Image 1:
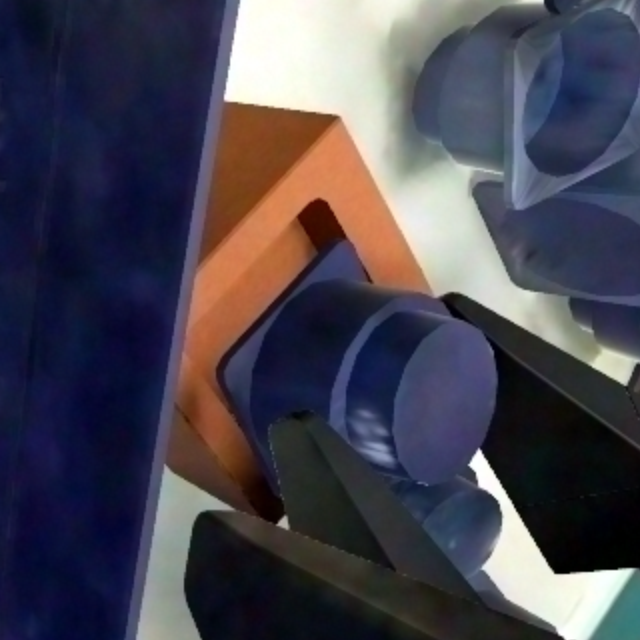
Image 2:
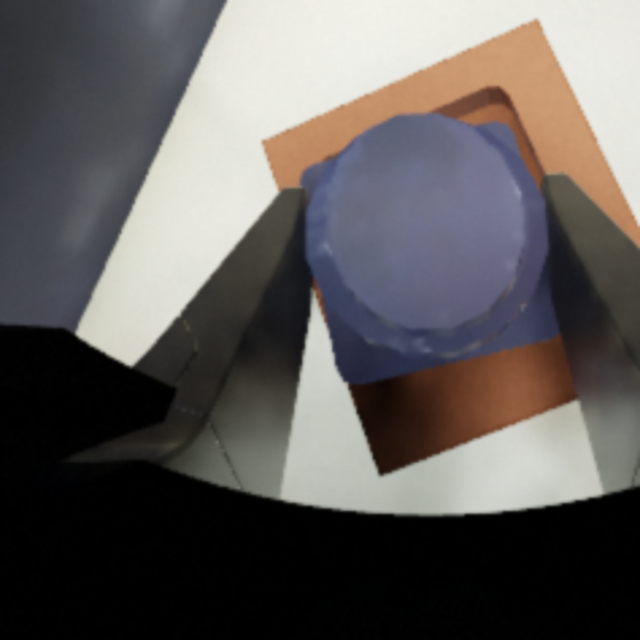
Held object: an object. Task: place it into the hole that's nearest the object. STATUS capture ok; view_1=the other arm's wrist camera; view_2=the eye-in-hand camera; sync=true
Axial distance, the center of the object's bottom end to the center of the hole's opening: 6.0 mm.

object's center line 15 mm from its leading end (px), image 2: (426, 234)
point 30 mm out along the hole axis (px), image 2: (419, 188)
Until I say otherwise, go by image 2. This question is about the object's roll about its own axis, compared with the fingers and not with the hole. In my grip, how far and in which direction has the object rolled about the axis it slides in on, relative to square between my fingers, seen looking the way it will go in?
11° counterclockwise
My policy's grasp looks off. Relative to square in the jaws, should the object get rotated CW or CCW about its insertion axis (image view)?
CW
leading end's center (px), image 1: (308, 371)
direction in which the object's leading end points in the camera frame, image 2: [0.06, 0.26, 0.96]
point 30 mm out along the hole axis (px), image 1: (416, 376)
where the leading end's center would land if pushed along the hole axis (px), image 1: (286, 362)
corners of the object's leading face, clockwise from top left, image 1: (339, 230), (395, 373), (279, 505), (210, 368)
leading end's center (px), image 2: (428, 249)
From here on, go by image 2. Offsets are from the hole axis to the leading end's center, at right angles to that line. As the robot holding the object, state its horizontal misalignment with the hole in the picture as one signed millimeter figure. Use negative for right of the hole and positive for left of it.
+2 mm
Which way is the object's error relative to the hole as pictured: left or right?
Left
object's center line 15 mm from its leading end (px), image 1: (375, 387)
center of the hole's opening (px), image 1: (290, 331)
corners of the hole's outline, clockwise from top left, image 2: (310, 164), (502, 79), (593, 276), (383, 362)
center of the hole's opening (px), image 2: (444, 217)
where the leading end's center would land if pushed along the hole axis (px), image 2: (433, 252)
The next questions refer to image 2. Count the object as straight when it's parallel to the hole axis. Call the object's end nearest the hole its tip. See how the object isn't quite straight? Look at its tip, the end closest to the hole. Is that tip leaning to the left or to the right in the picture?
Left
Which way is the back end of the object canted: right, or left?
It's canted right.
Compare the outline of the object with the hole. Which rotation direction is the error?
Clockwise
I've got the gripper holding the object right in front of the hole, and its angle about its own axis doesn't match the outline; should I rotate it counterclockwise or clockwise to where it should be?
Rotate it 8° counterclockwise.
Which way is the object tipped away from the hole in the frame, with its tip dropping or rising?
dropping
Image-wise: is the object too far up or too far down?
Too far down
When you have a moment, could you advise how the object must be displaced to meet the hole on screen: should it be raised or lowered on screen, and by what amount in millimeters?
Raised, 7 mm
